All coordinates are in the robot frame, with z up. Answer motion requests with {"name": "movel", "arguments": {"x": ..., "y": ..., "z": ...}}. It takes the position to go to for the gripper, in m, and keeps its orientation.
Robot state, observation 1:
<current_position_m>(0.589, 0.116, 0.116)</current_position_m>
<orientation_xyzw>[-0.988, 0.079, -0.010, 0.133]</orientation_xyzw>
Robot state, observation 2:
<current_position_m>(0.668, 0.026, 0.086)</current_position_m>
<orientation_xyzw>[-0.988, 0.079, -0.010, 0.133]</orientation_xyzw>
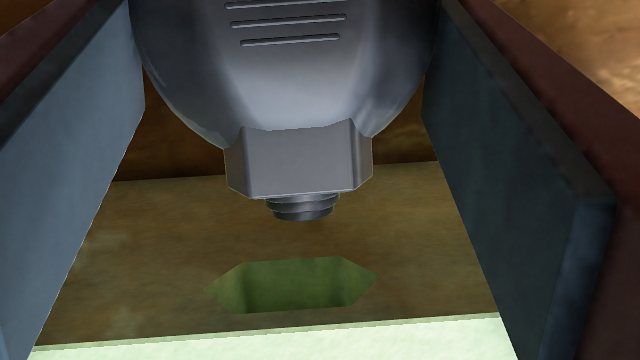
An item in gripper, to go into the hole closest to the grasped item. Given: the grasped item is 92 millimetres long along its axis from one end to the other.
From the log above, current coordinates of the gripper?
(0.668, 0.026, 0.086)

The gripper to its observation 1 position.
{"name": "movel", "arguments": {"x": 0.589, "y": 0.116, "z": 0.116}}

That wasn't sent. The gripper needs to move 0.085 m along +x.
{"name": "movel", "arguments": {"x": 0.753, "y": 0.026, "z": 0.086}}
